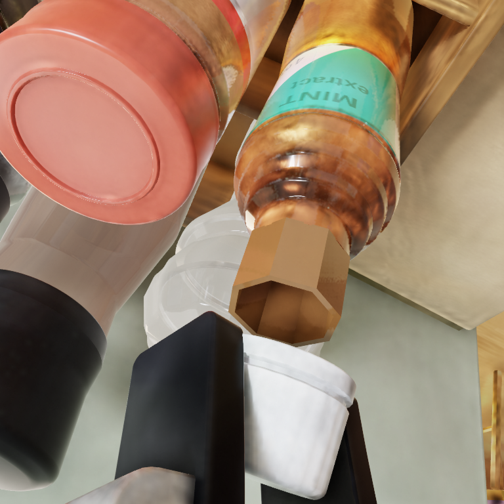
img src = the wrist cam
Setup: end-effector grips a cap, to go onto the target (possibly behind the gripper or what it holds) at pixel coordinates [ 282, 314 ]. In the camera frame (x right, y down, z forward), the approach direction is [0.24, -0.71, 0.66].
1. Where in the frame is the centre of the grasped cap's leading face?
(278, 363)

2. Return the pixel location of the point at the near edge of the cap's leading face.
(283, 342)

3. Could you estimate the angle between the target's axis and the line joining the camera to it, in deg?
55

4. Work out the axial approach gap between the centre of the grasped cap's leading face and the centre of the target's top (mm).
12.5

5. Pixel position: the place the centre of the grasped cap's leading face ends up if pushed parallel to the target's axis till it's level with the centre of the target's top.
(291, 311)

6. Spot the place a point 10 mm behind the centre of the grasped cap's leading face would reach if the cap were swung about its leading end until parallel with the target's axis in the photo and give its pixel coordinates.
(267, 413)

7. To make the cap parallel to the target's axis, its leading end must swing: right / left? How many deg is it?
3 degrees left

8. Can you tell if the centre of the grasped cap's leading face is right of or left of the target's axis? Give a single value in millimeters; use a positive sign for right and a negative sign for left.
1.6

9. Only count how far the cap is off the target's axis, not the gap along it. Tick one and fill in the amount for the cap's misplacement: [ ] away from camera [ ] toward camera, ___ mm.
Toward camera, 1.7 mm

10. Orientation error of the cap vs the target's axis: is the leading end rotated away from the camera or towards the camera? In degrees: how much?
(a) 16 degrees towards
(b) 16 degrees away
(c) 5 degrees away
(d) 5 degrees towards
a
